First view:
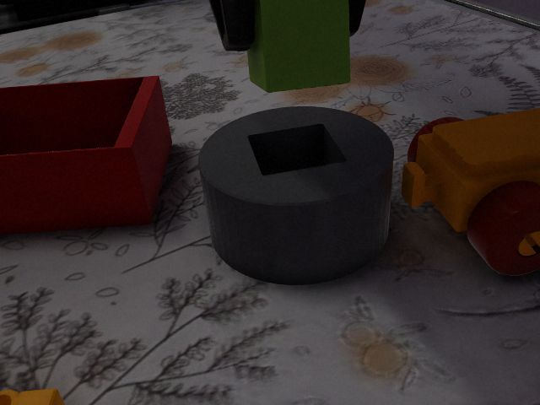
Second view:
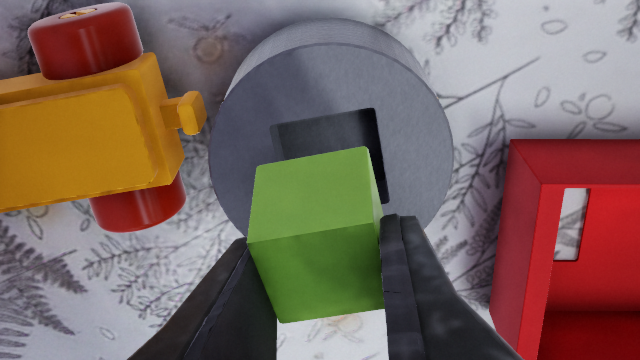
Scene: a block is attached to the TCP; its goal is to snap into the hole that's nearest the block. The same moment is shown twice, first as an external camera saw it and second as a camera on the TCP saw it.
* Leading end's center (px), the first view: [297, 82]
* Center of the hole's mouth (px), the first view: [294, 147]
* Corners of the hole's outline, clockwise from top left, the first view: [246, 135], [322, 123], [347, 161], [262, 175]
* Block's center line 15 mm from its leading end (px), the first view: [294, 30]
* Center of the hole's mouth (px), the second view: [330, 165]
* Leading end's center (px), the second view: [323, 197]
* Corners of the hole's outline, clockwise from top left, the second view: [268, 125], [374, 106], [390, 202], [290, 219]
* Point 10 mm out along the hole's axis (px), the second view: [331, 181]
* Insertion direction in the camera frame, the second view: [0.01, -0.41, 0.91]
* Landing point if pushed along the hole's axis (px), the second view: [323, 157]
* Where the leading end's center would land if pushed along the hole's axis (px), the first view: [300, 150]
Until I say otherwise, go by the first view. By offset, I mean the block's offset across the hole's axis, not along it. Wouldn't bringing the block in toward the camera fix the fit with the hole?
No
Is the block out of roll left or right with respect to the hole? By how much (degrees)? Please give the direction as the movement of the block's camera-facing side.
2° right
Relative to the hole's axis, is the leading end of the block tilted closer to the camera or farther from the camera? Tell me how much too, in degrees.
14° closer
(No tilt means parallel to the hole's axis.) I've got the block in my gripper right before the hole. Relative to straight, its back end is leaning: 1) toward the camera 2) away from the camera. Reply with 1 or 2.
2
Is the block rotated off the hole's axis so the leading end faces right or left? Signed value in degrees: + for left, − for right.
-1
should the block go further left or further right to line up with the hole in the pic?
further left
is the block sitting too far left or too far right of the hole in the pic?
too far right
